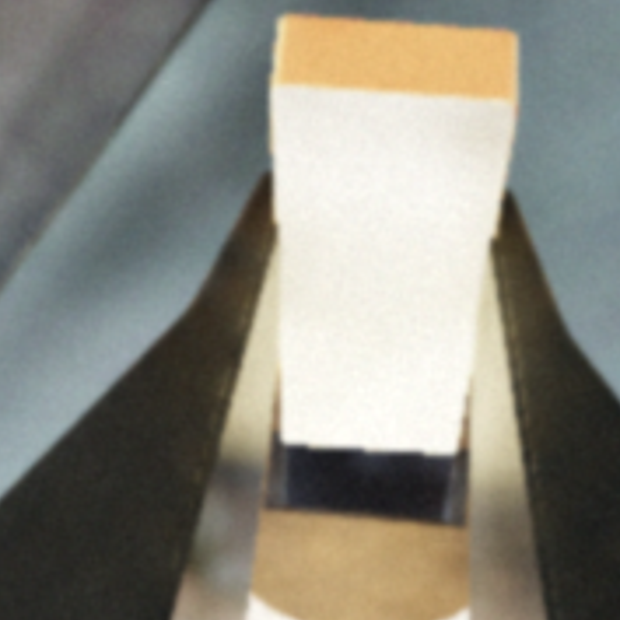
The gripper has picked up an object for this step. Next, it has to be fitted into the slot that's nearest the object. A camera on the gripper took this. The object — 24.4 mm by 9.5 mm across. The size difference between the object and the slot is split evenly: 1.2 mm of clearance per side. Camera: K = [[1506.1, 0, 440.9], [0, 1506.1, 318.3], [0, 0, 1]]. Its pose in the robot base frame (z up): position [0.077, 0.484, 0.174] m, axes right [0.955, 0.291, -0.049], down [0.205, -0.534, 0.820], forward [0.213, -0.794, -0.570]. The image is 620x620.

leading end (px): (371, 419)
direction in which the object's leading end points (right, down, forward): [-0.07, 0.54, 0.84]
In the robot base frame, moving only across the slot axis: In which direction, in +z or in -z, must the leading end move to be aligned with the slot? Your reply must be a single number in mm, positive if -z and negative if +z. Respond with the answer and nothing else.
4.3
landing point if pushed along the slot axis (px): (363, 503)
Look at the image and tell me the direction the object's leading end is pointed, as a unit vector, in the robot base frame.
[0.22, -0.98, -0.03]
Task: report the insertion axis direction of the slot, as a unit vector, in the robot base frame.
[0.21, -0.98, 0.00]
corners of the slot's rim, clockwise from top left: (287, 437), (455, 453), (451, 520), (278, 504)
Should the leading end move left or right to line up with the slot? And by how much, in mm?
0.4 mm right
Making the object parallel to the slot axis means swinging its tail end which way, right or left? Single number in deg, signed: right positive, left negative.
1
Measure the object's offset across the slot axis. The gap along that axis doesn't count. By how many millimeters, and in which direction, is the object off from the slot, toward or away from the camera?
4.3 mm toward the camera
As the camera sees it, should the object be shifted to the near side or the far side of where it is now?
the far side
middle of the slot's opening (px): (368, 478)
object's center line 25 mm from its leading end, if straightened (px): (380, 320)
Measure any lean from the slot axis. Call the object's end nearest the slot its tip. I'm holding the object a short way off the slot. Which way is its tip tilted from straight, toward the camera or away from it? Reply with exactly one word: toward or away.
away
